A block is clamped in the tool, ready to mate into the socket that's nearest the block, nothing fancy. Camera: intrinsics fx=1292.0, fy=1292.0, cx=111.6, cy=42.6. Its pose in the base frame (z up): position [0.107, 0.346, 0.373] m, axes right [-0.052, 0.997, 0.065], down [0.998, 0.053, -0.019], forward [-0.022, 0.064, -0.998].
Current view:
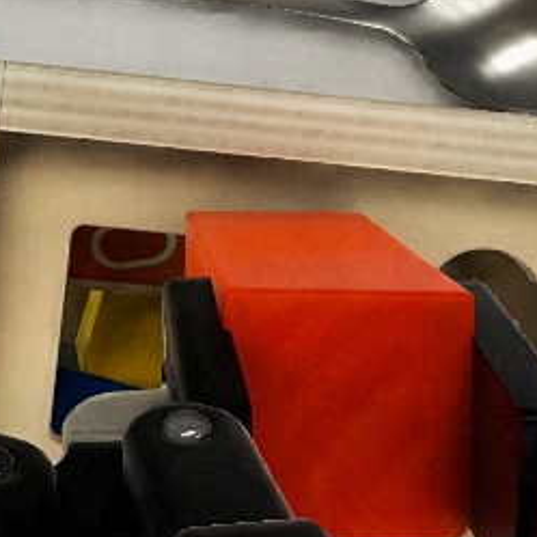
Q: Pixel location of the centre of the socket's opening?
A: [168, 343]
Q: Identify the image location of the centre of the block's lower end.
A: [274, 300]
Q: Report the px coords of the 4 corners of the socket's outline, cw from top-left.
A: [71, 223], [286, 244], [263, 462], [47, 443]
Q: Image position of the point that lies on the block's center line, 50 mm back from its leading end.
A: [331, 390]
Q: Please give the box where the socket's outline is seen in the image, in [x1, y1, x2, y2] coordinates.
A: [47, 223, 286, 462]
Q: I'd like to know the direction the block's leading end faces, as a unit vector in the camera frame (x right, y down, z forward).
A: [-0.01, -0.02, 1.00]
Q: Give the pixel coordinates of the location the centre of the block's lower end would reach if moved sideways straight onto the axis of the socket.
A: [169, 345]
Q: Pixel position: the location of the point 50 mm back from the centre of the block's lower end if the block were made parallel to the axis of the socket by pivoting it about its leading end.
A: [352, 375]
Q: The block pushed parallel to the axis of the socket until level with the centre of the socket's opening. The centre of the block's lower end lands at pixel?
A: [272, 299]
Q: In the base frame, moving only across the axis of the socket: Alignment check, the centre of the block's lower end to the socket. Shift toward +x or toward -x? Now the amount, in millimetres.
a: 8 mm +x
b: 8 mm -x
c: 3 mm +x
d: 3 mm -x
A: a
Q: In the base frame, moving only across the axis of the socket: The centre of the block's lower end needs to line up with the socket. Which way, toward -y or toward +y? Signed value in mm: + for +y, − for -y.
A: -17
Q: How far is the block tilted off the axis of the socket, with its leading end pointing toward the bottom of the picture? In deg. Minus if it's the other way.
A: -2
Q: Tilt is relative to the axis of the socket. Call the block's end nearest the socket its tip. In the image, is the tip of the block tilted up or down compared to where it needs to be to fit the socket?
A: up
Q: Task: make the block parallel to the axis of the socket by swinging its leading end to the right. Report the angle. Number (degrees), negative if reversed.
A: -3
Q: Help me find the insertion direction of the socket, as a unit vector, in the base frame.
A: [0.00, 0.00, -1.00]
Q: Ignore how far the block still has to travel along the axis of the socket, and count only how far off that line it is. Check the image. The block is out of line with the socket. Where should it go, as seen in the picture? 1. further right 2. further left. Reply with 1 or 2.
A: 2
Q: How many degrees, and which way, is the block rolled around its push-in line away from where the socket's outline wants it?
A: 6° counterclockwise.
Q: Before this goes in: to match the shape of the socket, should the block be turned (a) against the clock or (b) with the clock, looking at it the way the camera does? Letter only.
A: b
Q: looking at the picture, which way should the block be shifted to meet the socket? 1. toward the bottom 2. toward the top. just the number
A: 1
